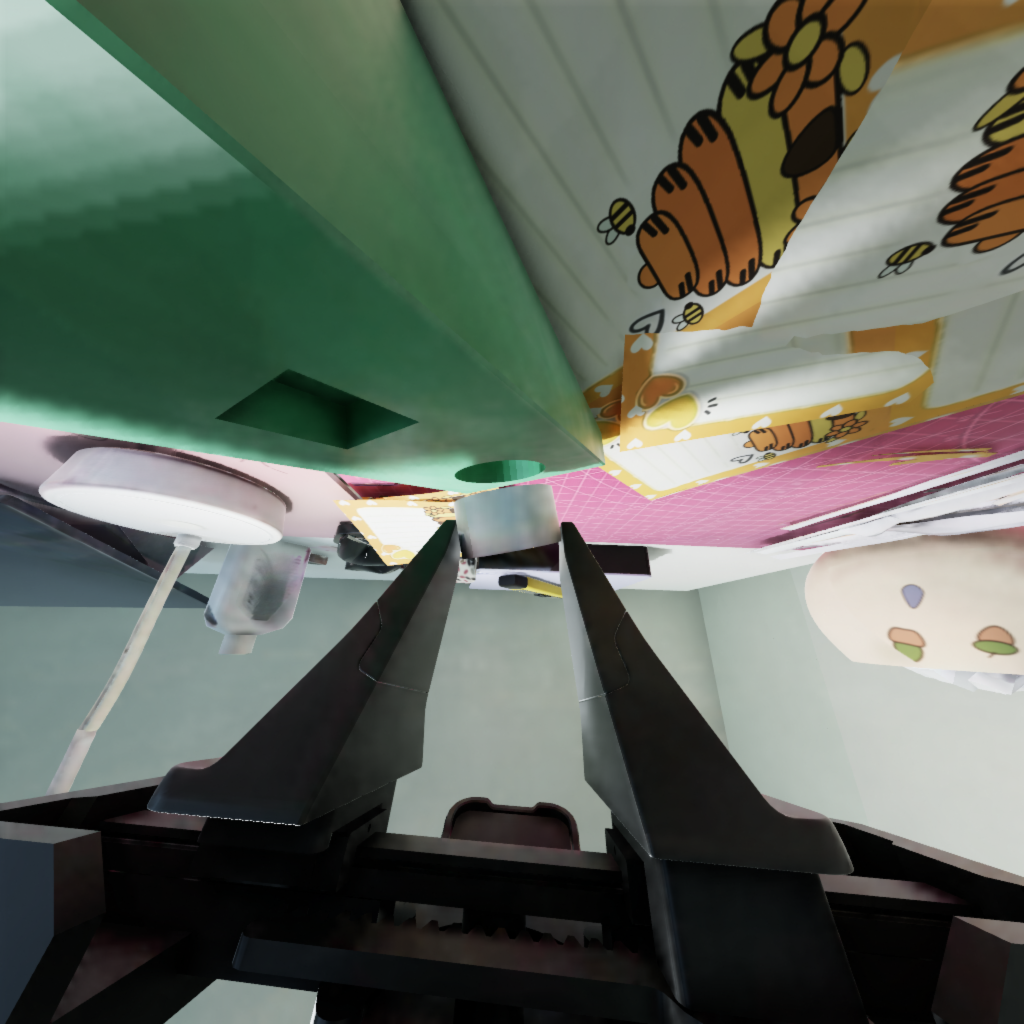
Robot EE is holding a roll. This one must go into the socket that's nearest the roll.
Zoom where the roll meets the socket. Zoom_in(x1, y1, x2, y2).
zoom_in(350, 380, 580, 610)
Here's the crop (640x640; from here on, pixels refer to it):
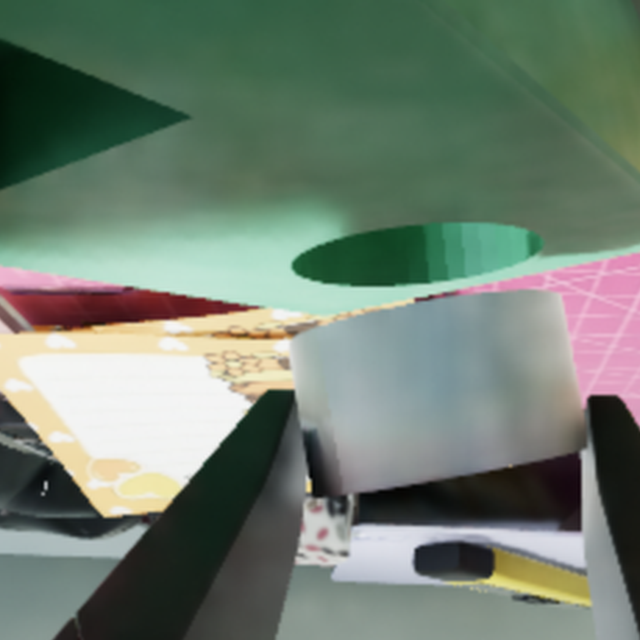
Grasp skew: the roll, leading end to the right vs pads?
No
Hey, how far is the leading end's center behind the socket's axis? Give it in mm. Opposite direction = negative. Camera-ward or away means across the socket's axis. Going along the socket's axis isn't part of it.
-10.9
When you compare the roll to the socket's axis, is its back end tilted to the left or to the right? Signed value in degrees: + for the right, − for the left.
+4
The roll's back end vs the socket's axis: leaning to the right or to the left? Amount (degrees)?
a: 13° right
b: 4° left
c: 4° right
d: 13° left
c
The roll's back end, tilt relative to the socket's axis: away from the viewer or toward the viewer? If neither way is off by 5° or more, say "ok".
ok
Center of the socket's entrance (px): [418, 259]
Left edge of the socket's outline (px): [292, 271]
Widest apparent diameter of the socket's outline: 254 px
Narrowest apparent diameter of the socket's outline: 60 px
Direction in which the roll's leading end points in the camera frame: [-0.18, -0.98, 0.08]
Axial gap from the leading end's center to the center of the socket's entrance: 10.9 mm
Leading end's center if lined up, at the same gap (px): [426, 336]
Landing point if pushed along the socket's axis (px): [417, 239]
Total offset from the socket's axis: 10.9 mm
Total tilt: 4°
